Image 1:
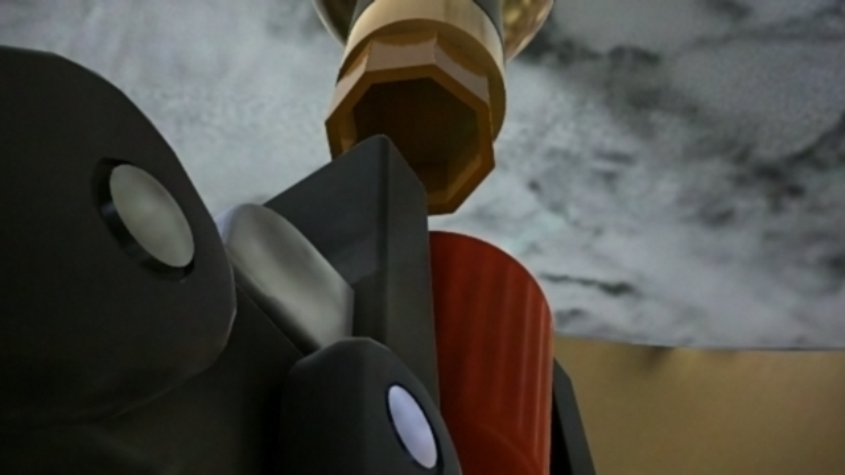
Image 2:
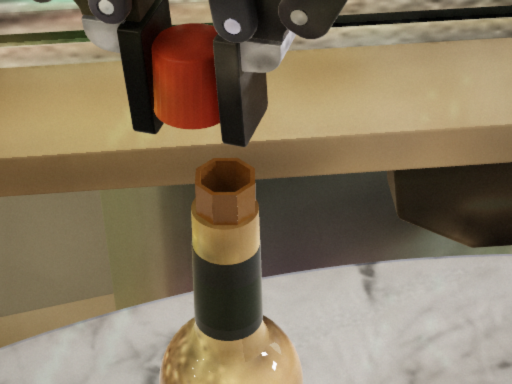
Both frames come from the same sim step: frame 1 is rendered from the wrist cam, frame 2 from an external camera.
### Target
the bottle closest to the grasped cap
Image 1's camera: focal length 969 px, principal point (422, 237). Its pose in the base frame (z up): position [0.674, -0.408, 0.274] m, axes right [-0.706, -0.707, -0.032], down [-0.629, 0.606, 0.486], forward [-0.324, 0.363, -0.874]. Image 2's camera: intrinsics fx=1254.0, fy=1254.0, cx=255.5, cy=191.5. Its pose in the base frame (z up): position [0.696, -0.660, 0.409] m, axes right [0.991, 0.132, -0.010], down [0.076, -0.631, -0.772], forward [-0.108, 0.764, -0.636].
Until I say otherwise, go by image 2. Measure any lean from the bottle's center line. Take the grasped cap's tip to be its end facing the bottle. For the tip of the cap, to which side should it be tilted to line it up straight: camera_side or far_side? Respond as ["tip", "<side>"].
["tip", "far_side"]

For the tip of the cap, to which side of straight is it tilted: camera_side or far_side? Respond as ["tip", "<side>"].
["tip", "camera_side"]

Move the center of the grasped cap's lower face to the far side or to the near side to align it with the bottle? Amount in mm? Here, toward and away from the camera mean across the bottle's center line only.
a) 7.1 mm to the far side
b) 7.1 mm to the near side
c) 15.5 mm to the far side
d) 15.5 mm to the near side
b

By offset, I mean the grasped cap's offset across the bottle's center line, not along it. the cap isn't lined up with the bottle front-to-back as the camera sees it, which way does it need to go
forward, toward the camera

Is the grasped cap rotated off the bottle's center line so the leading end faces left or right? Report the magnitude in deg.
0°
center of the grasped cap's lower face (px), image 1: (433, 334)
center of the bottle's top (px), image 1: (410, 146)
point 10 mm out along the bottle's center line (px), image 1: (406, 187)
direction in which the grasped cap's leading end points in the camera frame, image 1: [0.06, -0.52, 0.85]
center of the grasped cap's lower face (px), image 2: (193, 107)
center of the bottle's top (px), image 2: (224, 176)
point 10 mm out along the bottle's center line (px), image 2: (223, 149)
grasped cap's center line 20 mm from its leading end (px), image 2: (189, 47)
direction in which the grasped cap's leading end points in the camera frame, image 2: [0.02, 0.80, 0.60]
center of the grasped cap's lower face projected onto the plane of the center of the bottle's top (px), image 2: (195, 162)
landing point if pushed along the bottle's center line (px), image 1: (437, 232)

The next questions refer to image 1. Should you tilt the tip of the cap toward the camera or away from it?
away

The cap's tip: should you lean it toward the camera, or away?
away
